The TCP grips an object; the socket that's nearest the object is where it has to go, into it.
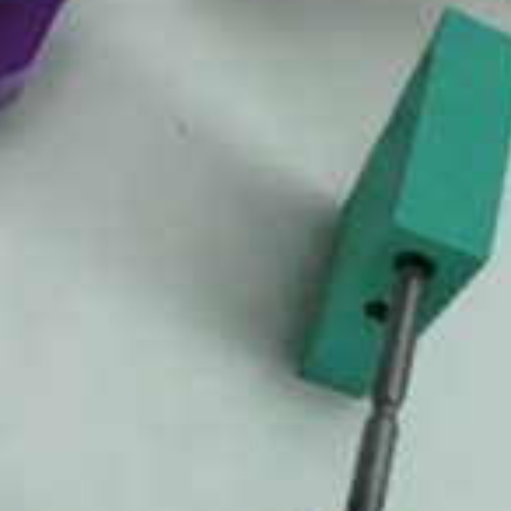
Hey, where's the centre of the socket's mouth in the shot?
(414, 266)
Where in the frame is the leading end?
(413, 268)
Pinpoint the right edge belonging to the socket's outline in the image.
(436, 271)
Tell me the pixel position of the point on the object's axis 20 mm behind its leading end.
(392, 373)
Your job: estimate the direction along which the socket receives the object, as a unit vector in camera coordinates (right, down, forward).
[0.21, -0.89, 0.40]
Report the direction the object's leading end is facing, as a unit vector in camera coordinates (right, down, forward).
[0.20, -0.94, 0.28]
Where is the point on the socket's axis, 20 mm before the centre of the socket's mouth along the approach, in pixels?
(391, 364)
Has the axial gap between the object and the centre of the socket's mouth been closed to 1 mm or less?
Yes
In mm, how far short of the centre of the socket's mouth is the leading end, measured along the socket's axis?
1 mm
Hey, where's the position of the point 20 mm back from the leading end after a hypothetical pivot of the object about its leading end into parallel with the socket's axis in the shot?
(391, 367)
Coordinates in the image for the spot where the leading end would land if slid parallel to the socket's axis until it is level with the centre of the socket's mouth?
(414, 264)
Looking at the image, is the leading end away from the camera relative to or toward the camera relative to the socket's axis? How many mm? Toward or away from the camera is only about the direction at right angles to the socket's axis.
Toward, 1 mm
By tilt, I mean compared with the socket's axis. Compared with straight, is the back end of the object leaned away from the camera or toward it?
Away from the camera
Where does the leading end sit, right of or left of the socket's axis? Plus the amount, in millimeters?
0 mm
